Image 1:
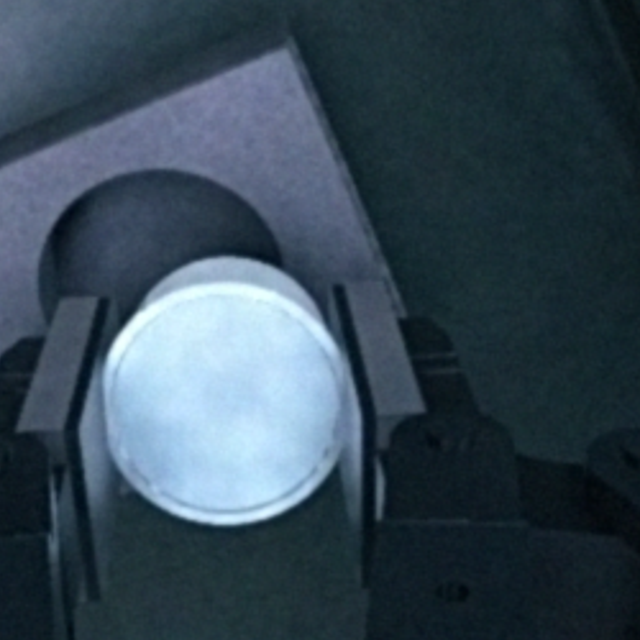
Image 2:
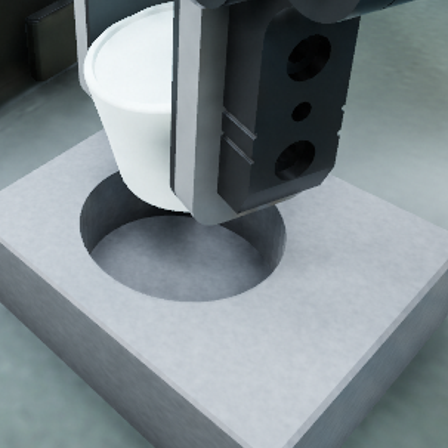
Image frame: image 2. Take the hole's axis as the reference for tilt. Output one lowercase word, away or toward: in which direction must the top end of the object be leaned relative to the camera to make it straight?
away

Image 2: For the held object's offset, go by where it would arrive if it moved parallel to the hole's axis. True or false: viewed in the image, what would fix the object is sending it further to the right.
False

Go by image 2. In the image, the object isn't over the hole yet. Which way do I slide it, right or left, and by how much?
Left, 2.2 mm

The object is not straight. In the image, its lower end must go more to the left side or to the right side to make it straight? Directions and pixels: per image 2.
left

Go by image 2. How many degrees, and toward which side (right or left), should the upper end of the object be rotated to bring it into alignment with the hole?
10° to the right

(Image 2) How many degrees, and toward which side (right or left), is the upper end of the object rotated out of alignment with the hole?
10° to the left

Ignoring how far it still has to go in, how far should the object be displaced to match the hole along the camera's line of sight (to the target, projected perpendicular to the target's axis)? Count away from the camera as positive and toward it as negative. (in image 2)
-11.8 mm

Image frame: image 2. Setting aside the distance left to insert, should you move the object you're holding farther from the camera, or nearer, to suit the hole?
Nearer
